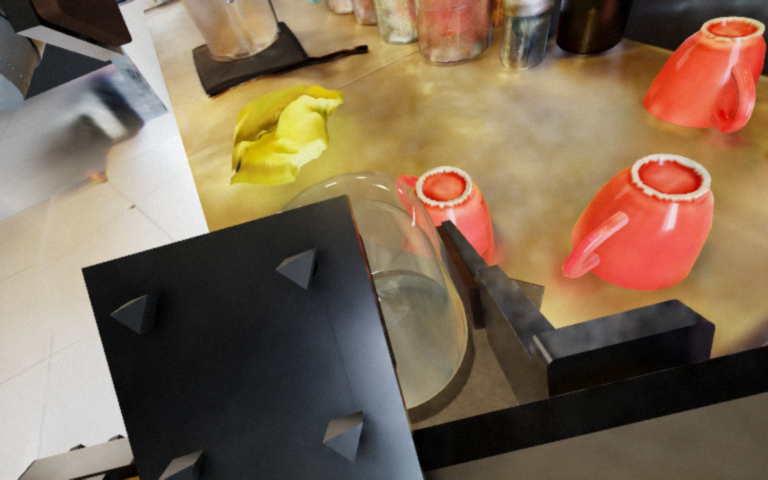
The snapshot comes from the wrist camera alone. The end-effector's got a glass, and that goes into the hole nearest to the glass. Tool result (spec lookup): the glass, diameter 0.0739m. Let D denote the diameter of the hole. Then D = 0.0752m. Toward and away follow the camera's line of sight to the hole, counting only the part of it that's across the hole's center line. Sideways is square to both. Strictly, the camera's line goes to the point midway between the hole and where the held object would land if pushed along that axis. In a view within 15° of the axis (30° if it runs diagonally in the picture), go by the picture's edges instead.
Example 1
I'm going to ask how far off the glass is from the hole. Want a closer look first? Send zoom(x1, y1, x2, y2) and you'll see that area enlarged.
zoom(270, 130, 600, 460)
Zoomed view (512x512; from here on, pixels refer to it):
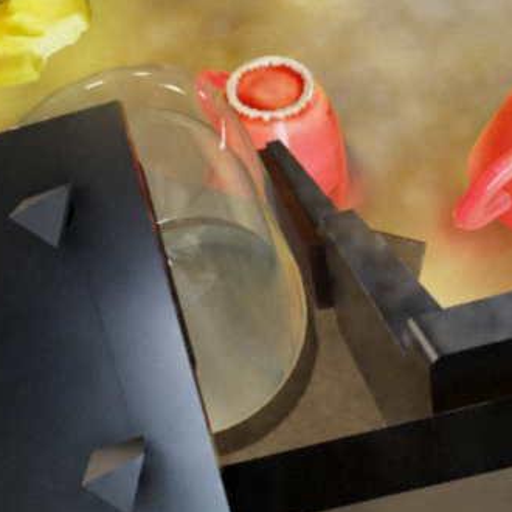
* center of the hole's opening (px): (195, 326)
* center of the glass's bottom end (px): (187, 310)
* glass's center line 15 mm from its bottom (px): (177, 290)
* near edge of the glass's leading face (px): (237, 425)
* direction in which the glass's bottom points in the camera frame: [0.21, 0.61, 0.76]
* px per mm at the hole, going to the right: 3.2
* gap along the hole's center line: 3 mm
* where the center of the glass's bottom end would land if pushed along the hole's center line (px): (188, 314)

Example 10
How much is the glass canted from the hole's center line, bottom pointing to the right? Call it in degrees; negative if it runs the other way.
1

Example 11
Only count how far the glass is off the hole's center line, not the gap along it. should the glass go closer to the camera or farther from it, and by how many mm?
closer to the camera, 5 mm

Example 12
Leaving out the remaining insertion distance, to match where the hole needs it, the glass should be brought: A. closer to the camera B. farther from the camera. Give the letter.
A
